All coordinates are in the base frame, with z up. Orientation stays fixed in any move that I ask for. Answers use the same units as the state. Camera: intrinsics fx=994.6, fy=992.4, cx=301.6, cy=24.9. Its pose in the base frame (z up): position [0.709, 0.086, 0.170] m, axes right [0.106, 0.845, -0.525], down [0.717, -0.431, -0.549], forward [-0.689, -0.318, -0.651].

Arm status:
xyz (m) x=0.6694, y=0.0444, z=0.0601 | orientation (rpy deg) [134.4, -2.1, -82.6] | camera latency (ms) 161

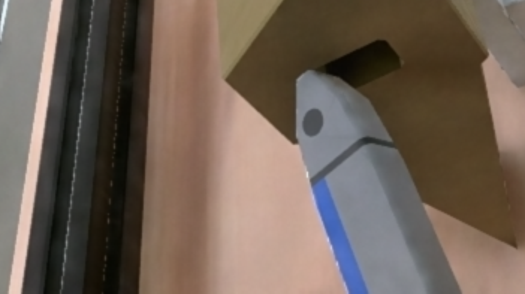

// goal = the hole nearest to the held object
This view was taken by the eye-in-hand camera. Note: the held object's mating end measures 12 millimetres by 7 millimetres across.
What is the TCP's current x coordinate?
0.6694
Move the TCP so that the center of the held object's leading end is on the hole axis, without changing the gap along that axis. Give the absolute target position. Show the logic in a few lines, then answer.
Now at x=0.6694, y=0.0444, z=0.0601
Move by x=0.0000, y=0.0043, z=-0.0053
x: 0.6694 + 0.0000 = 0.6694
y: 0.0444 + 0.0043 = 0.0487
z: 0.0601 - 0.0053 = 0.0548
So: x=0.6694, y=0.0487, z=0.0548
